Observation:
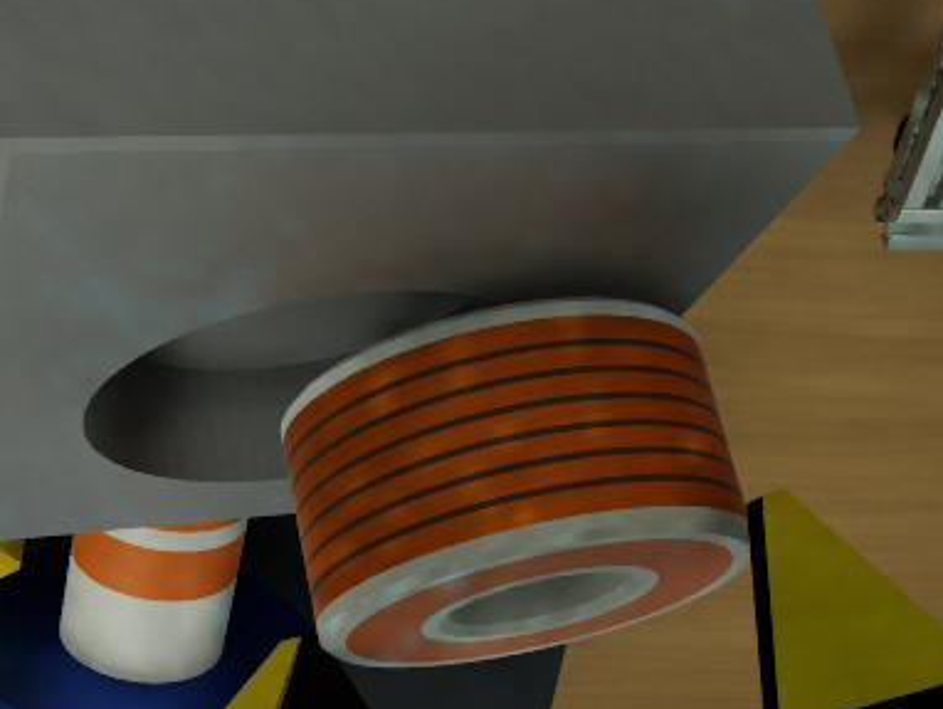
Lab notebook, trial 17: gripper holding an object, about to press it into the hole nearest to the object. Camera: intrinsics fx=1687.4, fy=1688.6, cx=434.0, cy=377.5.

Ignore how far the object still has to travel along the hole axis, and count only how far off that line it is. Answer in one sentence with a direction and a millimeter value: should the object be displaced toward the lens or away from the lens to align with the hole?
It should be displaced 3.3 mm toward the lens.
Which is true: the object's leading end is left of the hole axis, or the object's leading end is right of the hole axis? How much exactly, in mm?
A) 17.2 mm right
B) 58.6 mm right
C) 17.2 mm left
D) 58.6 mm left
A
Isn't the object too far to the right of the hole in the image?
Yes
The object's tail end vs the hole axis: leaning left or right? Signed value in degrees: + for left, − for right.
0
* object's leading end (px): (489, 389)
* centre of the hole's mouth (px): (320, 396)
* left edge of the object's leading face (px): (281, 433)
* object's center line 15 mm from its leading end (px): (521, 525)
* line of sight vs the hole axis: 69°
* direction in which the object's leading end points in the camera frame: [-0.20, -0.91, 0.36]
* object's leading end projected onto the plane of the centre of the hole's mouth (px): (485, 374)
